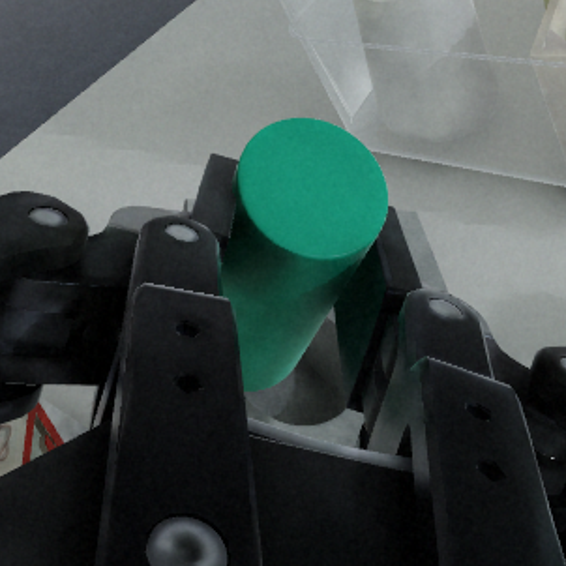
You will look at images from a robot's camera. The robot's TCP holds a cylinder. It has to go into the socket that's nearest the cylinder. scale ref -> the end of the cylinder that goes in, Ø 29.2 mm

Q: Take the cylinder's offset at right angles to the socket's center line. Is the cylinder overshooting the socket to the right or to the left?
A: left
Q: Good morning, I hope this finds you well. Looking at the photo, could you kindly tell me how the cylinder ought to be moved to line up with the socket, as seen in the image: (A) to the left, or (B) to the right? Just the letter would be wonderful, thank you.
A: B
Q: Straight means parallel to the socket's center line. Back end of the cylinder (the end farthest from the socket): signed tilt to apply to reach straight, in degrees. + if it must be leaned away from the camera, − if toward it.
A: 15°
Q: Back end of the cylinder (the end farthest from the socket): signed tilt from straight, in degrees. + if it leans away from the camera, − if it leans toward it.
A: -15°
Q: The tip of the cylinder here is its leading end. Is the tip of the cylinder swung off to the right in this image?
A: No.
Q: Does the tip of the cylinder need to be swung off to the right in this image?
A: Yes.
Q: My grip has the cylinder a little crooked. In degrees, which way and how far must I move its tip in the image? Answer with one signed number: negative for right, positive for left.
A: -6°
